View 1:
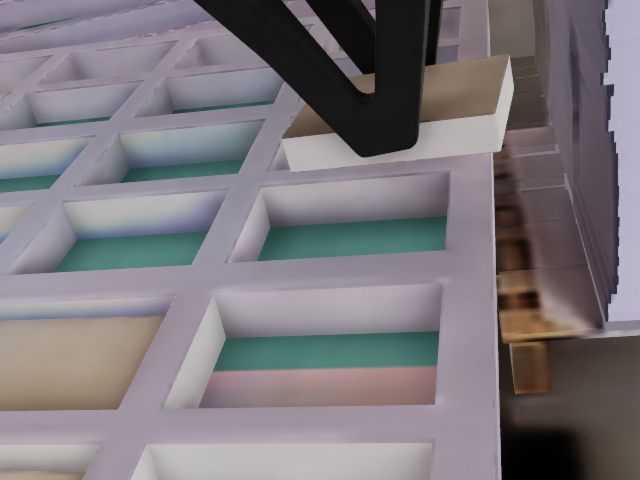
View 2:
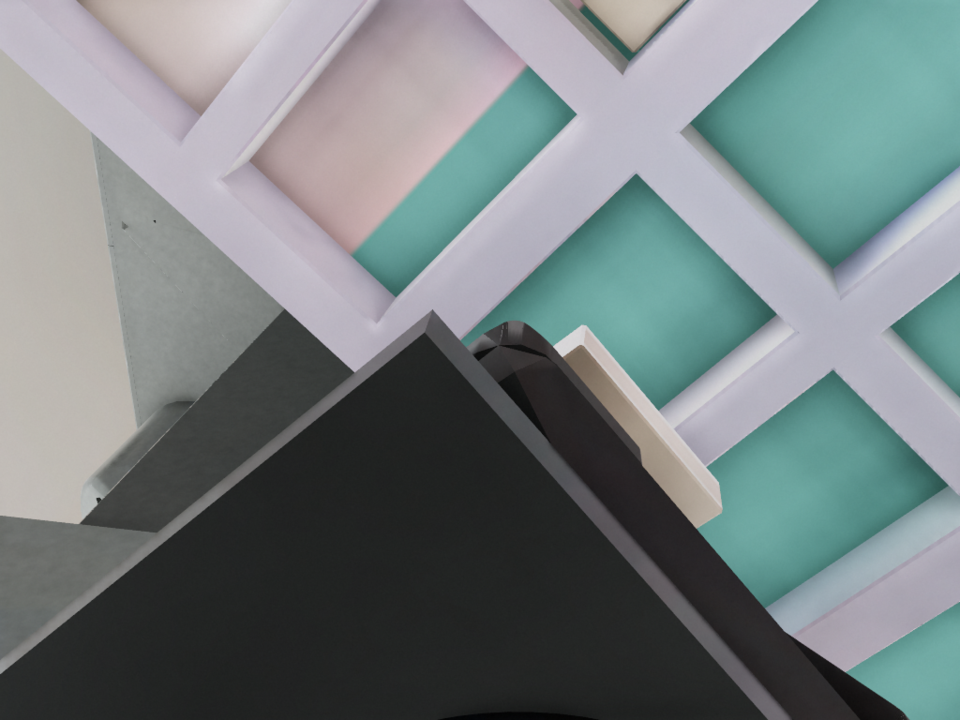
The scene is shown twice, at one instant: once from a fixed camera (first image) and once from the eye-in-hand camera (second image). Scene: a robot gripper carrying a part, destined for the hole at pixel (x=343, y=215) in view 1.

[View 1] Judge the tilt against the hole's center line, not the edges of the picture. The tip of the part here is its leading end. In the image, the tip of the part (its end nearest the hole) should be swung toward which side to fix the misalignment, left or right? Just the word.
left

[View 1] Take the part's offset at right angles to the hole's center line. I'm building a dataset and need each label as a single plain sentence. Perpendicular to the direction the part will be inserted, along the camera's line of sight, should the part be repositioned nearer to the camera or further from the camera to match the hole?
It should be repositioned nearer to the camera.

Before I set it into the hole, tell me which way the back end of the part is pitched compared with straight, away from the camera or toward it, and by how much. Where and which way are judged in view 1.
Away from the camera by 2°

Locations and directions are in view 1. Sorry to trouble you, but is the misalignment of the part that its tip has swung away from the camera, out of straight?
No

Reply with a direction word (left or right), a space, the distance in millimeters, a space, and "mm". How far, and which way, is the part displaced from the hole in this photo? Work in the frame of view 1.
right 19.5 mm

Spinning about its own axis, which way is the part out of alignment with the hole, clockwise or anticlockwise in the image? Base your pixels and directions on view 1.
It's out clockwise.
